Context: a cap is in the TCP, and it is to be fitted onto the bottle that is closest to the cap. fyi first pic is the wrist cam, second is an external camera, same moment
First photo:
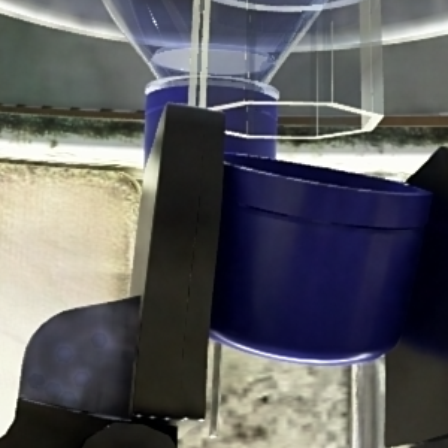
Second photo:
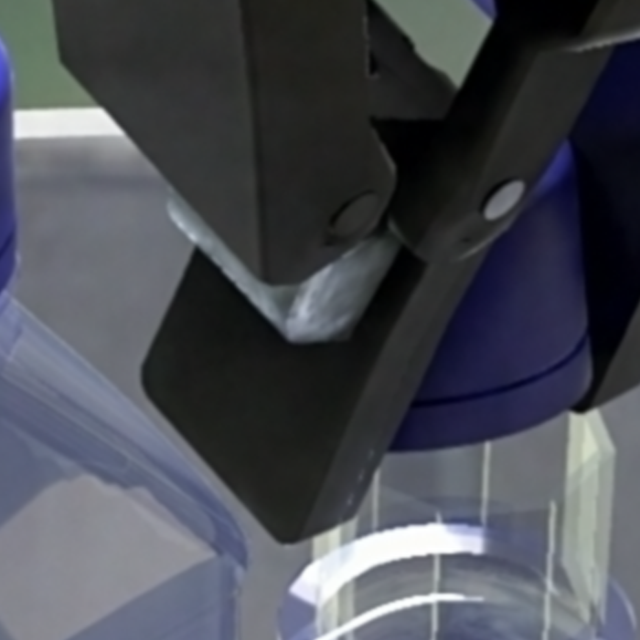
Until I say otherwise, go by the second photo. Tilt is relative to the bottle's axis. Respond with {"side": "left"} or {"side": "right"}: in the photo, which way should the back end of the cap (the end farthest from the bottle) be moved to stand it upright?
{"side": "right"}
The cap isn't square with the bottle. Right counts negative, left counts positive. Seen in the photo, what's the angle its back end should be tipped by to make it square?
-5.8°
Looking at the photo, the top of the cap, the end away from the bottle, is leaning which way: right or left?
left
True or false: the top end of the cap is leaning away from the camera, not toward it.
True
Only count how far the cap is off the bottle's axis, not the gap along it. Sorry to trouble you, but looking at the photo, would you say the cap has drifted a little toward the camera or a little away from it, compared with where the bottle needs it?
toward
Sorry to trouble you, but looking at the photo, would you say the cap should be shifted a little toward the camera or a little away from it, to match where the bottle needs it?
away
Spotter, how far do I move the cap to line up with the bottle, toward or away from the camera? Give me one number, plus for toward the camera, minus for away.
-2.0 mm
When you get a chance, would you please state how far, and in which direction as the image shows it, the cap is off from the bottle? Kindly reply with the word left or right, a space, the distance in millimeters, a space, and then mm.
left 5.1 mm
